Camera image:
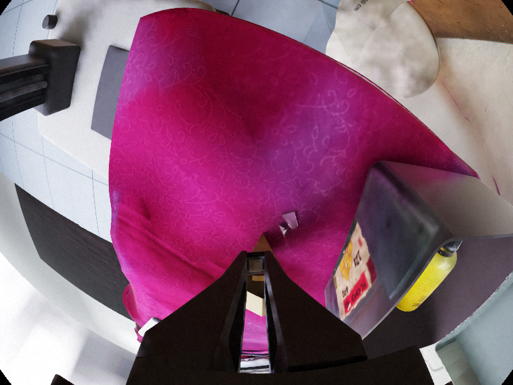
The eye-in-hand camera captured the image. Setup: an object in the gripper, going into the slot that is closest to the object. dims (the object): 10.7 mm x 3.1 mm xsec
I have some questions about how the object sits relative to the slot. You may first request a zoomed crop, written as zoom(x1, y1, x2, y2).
zoom(190, 230, 290, 330)
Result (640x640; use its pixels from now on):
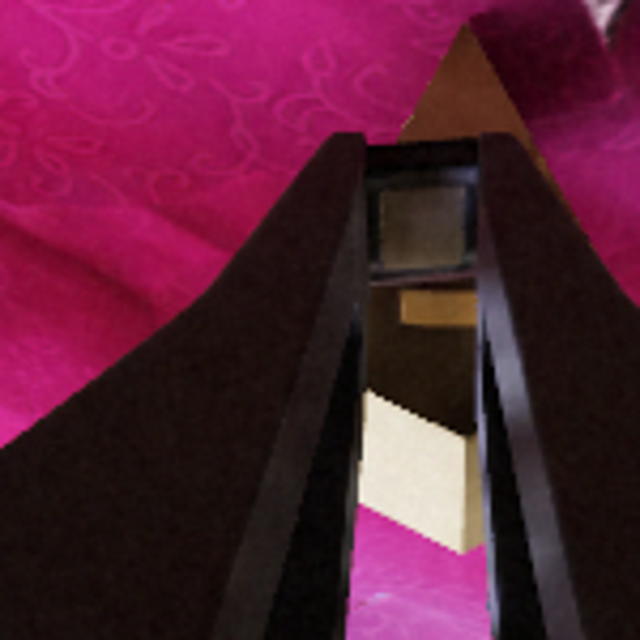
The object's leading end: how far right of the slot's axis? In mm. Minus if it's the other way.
-3.9
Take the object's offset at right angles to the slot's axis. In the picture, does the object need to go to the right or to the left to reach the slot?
It needs to go to the right.
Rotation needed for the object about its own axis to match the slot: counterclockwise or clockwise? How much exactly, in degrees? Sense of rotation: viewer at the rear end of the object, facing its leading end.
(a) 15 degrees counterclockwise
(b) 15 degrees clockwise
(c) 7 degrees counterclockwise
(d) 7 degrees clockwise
d
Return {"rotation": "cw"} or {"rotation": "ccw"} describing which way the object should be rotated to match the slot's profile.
{"rotation": "cw"}
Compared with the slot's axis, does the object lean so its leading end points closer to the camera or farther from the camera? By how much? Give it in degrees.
closer, 1 degree
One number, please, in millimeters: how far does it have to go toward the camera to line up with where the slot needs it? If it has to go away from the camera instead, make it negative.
+2.0 mm
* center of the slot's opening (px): (464, 308)
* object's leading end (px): (421, 271)
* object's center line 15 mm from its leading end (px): (420, 160)
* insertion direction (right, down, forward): [0.01, 0.86, 0.52]
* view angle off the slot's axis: 36 degrees
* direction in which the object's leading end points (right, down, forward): [0.01, 0.86, 0.50]
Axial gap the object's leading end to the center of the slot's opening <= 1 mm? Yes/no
no
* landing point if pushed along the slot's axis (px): (422, 291)
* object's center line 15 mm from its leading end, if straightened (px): (419, 162)
